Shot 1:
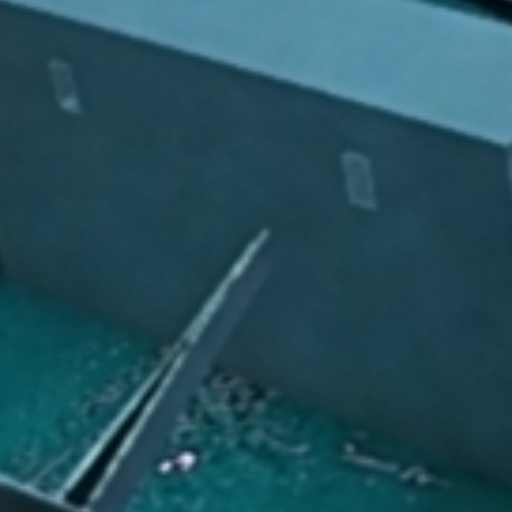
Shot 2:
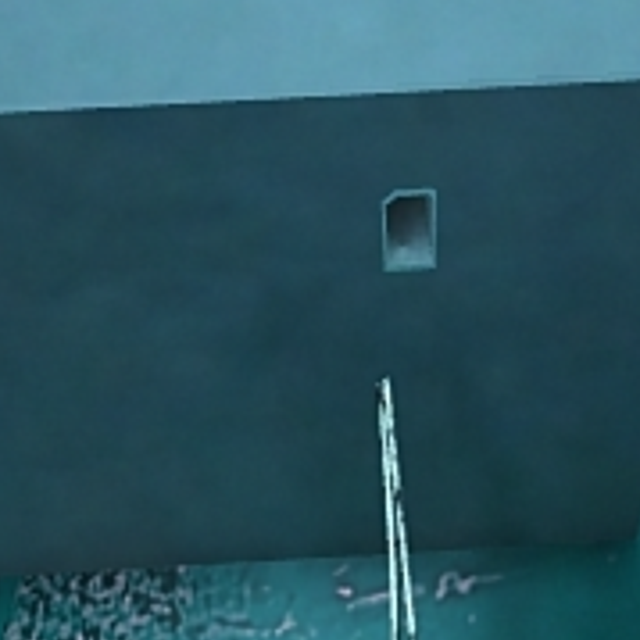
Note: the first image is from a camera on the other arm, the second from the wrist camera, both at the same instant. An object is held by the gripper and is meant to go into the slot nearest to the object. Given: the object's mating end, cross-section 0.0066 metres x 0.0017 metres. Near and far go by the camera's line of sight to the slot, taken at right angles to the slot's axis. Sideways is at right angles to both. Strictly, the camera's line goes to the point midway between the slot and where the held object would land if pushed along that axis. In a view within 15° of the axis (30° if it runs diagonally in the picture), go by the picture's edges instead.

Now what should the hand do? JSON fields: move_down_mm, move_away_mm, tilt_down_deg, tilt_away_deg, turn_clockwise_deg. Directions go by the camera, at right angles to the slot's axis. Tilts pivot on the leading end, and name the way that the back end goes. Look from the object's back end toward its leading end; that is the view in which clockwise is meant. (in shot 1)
{"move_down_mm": 2.8, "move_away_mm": -2.0, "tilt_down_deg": -11, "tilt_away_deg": -13, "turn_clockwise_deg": 2}

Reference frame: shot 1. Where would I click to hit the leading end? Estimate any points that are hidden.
(272, 239)

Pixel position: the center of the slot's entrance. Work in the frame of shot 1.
(358, 179)

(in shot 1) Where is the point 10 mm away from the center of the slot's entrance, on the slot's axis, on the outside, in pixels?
(322, 214)

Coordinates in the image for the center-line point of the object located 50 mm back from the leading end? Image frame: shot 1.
(99, 496)

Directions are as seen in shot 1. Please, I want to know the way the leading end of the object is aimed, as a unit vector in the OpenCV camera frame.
[0.47, -0.79, 0.39]

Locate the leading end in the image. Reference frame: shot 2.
(384, 390)

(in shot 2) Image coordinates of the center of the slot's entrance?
(409, 231)

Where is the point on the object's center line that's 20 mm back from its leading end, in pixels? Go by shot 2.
(396, 606)

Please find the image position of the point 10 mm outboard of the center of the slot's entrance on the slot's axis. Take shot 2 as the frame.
(415, 312)

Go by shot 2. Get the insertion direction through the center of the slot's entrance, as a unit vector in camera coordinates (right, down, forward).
[-0.06, -0.89, 0.44]

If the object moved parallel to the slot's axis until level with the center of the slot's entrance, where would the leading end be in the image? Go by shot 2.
(374, 230)

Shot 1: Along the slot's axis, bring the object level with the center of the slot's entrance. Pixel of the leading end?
(341, 172)

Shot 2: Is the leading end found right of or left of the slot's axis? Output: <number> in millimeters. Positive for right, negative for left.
-3.4

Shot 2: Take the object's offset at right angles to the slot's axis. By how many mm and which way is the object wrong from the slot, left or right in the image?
3.4 mm left
